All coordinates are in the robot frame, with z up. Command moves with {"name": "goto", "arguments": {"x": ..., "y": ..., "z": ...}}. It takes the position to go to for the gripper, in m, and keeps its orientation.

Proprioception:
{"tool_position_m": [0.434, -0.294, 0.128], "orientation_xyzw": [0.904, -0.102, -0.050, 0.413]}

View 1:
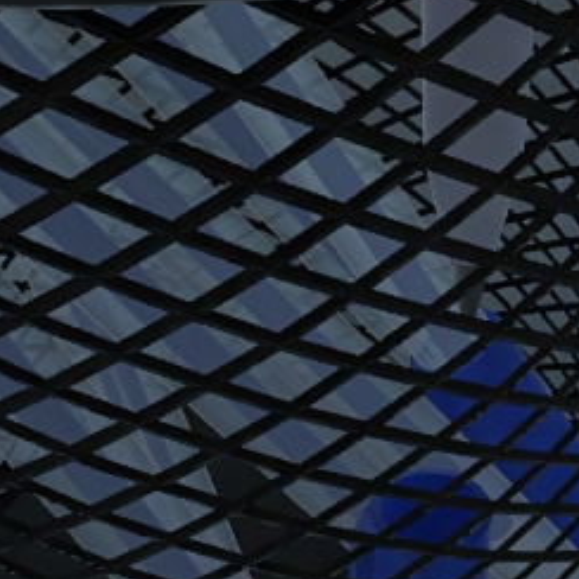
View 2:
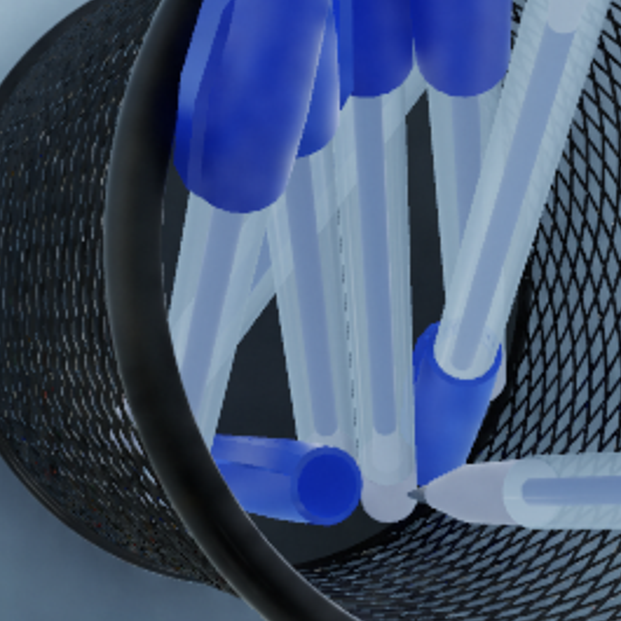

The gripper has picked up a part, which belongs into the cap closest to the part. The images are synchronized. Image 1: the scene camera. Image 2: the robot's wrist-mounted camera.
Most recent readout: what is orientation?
[0.904, -0.102, -0.050, 0.413]
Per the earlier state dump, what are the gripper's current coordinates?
[0.434, -0.294, 0.128]
